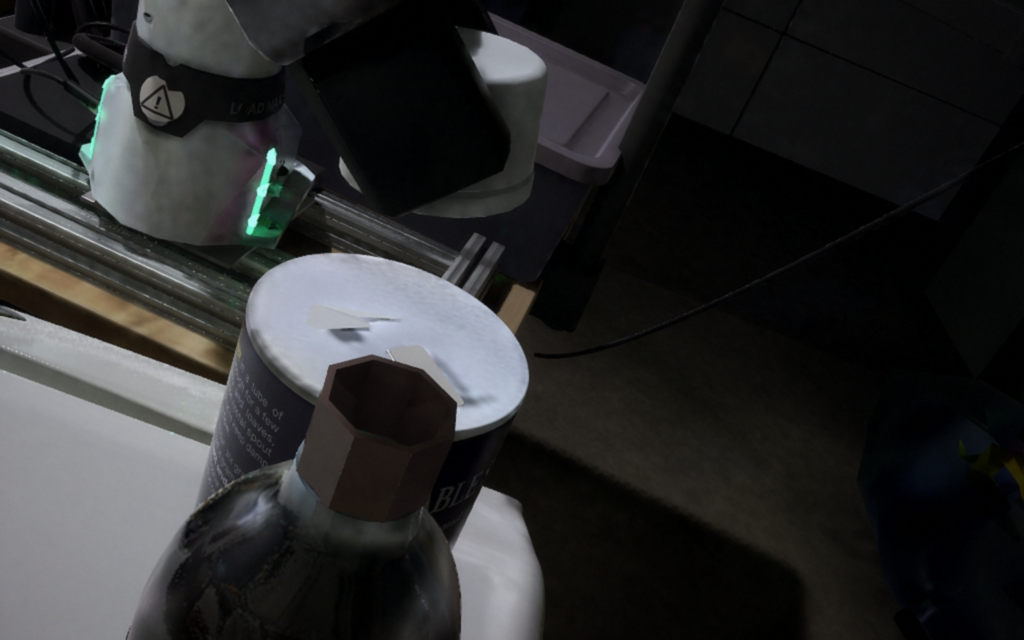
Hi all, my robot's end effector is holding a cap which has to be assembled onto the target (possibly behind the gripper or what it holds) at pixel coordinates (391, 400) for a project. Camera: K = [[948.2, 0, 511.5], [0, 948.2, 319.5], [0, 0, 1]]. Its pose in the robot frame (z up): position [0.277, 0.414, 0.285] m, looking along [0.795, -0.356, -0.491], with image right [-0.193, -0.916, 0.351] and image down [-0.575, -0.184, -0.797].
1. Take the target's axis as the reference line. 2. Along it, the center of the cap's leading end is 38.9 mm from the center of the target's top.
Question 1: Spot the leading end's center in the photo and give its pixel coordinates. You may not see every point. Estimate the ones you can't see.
x=436, y=175
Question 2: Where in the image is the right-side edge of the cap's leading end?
x=530, y=192
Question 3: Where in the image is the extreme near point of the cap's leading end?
x=420, y=215
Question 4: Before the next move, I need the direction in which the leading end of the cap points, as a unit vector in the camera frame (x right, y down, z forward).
[-0.15, 0.84, 0.51]
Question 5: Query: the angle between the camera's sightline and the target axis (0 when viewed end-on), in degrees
53 degrees
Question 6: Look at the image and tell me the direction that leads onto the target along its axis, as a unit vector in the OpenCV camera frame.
[-0.35, 0.80, 0.49]
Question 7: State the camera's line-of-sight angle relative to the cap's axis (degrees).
67 degrees
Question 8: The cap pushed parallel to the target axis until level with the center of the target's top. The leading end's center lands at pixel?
x=369, y=363
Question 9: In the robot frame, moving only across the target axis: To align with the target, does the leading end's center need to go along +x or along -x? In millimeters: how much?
-x, 9.8 mm
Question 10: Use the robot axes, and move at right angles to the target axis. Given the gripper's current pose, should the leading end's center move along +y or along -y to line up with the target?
-y
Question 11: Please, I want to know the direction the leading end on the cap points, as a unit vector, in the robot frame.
[-0.05, -0.20, -0.98]
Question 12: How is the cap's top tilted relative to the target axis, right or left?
left
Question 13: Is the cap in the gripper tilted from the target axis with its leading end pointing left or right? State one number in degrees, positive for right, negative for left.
12
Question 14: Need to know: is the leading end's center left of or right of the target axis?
left
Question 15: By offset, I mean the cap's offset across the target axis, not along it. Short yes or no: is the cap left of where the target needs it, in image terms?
Yes
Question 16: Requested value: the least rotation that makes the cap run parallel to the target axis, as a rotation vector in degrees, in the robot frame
[11, -3, 0]
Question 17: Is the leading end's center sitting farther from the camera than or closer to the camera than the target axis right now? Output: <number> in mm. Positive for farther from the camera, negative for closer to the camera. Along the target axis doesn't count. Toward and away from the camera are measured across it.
8.4
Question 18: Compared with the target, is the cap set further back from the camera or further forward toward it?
Further back
